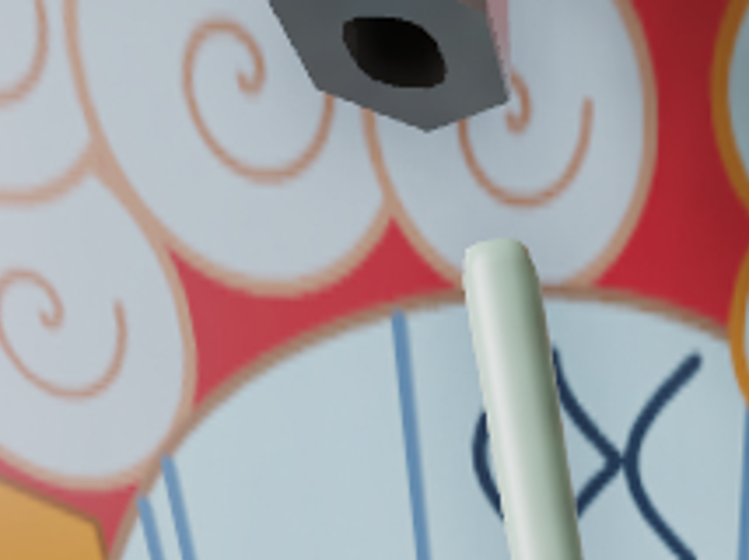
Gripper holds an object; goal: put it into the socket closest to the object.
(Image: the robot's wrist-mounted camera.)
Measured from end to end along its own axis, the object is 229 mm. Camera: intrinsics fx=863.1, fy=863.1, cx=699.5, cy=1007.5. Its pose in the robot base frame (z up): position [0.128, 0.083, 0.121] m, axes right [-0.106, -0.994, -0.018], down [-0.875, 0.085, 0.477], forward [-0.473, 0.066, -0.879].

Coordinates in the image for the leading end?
(497, 249)
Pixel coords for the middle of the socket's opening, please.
(395, 54)
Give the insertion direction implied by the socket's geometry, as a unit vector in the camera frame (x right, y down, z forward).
[0.04, -0.95, -0.30]
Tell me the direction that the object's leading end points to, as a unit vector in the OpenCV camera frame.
[-0.14, -0.97, -0.22]
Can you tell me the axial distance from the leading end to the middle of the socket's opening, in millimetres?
11.5
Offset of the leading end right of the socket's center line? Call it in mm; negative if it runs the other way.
7.1
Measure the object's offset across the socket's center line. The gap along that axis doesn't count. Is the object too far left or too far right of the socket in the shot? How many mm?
Right, 7.1 mm
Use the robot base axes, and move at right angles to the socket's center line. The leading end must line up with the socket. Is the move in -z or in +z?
+z
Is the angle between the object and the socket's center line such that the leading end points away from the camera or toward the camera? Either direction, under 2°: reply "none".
away
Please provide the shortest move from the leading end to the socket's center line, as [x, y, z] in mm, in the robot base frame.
[1.1, 7.0, 0.7]
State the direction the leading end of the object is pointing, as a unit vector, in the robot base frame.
[0.96, 0.04, -0.27]
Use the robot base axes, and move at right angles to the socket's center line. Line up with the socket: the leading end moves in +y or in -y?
+y
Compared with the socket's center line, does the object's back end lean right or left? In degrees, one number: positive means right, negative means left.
9
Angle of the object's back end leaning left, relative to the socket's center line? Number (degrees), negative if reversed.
-9
